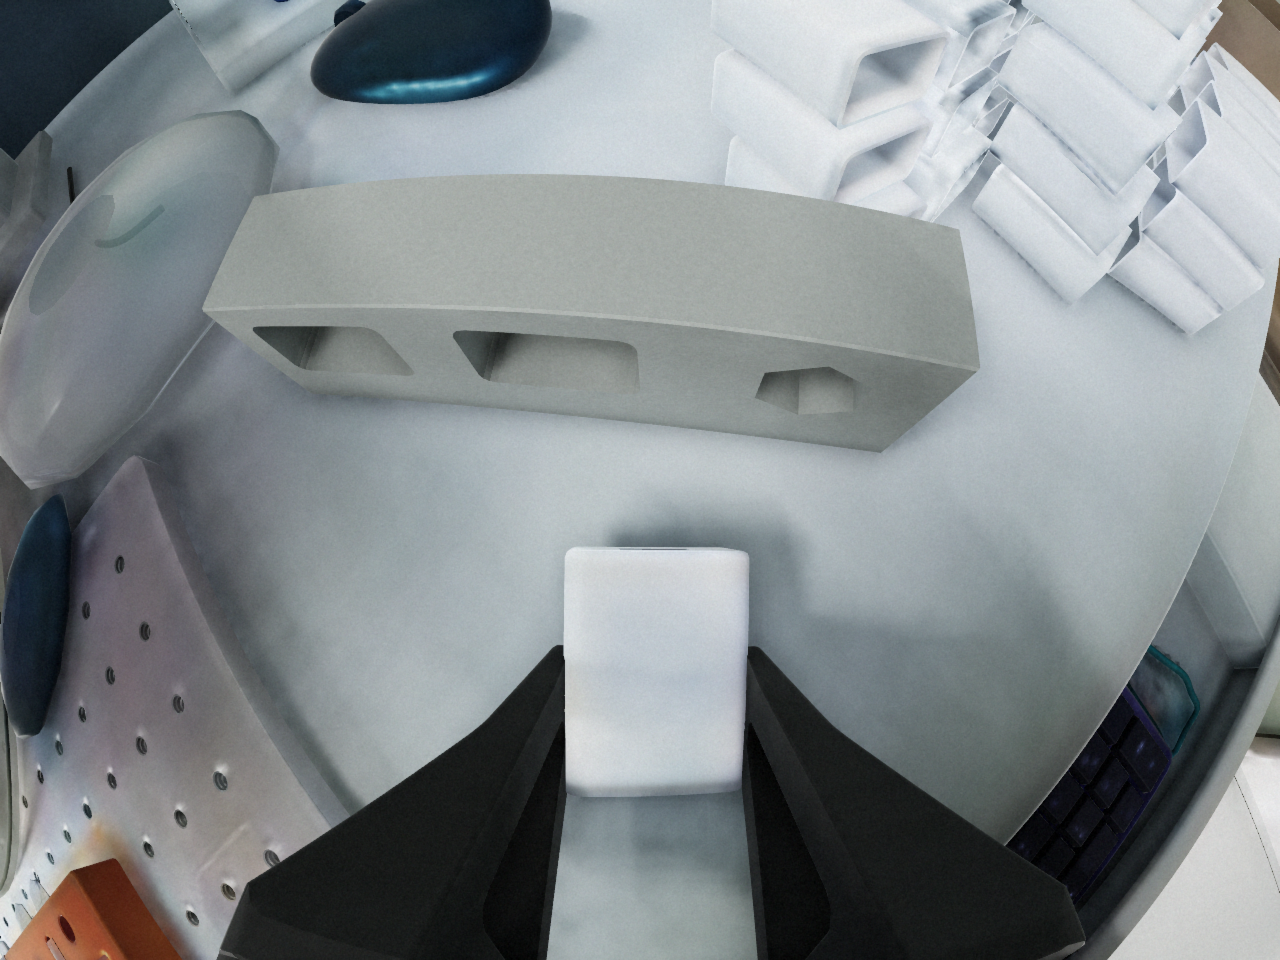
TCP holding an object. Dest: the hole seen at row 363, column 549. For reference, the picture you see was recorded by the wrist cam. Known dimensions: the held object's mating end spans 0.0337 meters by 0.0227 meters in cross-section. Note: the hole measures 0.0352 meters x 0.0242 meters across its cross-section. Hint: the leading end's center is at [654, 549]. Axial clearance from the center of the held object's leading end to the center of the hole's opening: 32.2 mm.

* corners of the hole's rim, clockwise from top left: [447, 329], [636, 342], [640, 395], [483, 381]
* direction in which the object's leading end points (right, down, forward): [0.01, -1.00, 0.08]
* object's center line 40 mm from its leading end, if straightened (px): [627, 754]
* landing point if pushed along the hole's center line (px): [673, 393]

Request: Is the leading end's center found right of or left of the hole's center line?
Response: right

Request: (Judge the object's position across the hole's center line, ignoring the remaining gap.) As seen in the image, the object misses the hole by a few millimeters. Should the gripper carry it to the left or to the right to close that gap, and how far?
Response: To the left, 25 mm

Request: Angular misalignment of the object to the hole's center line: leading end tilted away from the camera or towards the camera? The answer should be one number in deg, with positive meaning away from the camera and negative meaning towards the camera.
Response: -8.7

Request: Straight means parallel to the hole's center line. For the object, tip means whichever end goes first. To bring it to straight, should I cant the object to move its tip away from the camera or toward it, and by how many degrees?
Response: Tip away from the camera, 8.7°

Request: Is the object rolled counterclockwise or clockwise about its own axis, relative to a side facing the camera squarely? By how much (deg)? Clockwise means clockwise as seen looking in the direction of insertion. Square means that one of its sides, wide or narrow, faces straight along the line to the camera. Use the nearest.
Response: clockwise, 5.9°

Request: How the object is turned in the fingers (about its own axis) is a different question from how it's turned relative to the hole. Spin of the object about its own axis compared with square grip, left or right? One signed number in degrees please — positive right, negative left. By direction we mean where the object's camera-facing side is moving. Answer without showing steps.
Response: 5.6

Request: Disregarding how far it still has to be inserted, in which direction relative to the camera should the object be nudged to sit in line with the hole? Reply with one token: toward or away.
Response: toward

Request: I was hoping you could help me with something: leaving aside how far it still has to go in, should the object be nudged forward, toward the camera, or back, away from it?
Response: forward

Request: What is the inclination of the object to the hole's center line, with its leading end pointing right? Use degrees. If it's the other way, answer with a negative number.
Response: -7.6

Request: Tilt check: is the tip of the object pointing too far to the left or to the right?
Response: left

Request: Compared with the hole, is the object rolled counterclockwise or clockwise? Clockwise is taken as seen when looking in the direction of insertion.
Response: clockwise
